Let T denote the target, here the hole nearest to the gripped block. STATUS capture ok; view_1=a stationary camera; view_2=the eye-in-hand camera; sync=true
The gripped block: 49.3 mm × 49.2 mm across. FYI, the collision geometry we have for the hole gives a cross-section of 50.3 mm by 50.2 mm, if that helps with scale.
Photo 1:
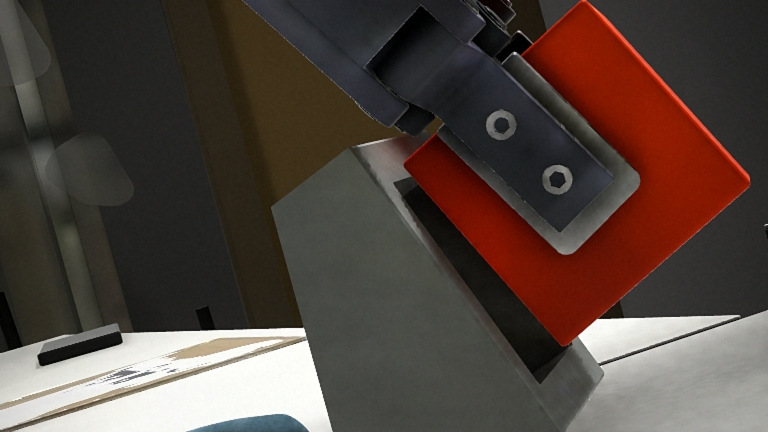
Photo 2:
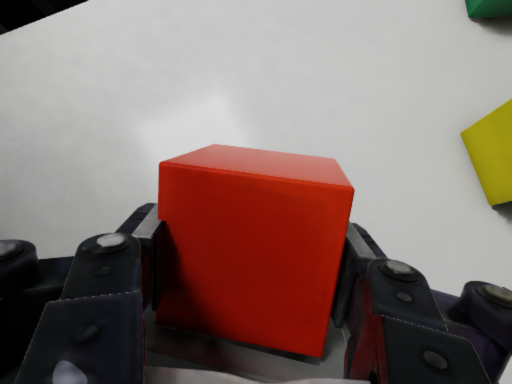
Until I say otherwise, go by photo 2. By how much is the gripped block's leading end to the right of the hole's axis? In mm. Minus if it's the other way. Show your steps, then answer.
Leading end at (250, 294), hole at (247, 301)
Gap along the axis ≈ 4.3 mm
Pushed straight in, it lands at (248, 304)
Its miss has a component of 1.4 px to the right
Scale that way ≈ 2.72 px/mm
Offset = 1.4 / 2.72 = 0.5 mm
Answer: +0.5
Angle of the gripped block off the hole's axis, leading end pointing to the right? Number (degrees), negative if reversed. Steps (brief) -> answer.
Leading end at (250, 294)
30 mm back along its center line: (259, 216)
If it were straight, that would be at (265, 214)
The difference has a component of 6.1 px to the left
At about 2.94 px/mm, that's 6.1 / 2.94 = 2.1 mm
Its back end leans asin(2.1 / 30) = 4° that way, so its leading end points to the right
Answer: +4
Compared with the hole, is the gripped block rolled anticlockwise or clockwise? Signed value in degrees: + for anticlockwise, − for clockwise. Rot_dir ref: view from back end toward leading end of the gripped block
-1
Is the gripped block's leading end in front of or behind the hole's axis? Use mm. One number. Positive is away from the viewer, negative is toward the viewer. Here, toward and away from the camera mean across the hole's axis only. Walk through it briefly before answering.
Photo 2: leading end at (250, 294), hole at (247, 301)
Photo 1: leading end at (497, 248), hole at (488, 268)
Let g be the gap along the axis, d the offset away from photo 2's camera, and s the offset to the right in photo 2
s ≈ 0.5 mm
In photo 2 it looks 2.7 mm out along the axis: 0.87 g + 0.49 d = 2.7
In photo 1 it looks -2.1 mm across the axis (down is positive): 1.0 d + 0.05 s = -2.1
Solving: g = 4.3 mm, d = -2.1 mm
Answer: -2.1
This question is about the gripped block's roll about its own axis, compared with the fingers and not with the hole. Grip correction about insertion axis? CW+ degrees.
-10°
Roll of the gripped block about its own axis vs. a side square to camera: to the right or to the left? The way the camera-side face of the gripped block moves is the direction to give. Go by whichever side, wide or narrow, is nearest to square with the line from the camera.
Left
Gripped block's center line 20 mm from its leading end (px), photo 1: (567, 186)
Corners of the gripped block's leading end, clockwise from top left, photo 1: (400, 164), (440, 161), (584, 323), (563, 349)
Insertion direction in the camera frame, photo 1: [-0.77, 0.58, 0.24]
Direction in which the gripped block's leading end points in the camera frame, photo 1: [-0.73, 0.66, 0.17]
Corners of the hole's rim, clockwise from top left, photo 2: (202, 261), (311, 286), (320, 366), (152, 324)
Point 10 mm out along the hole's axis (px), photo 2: (252, 276)
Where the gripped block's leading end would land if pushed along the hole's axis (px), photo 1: (481, 260)
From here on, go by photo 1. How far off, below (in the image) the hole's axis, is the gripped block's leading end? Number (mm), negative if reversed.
-2.1
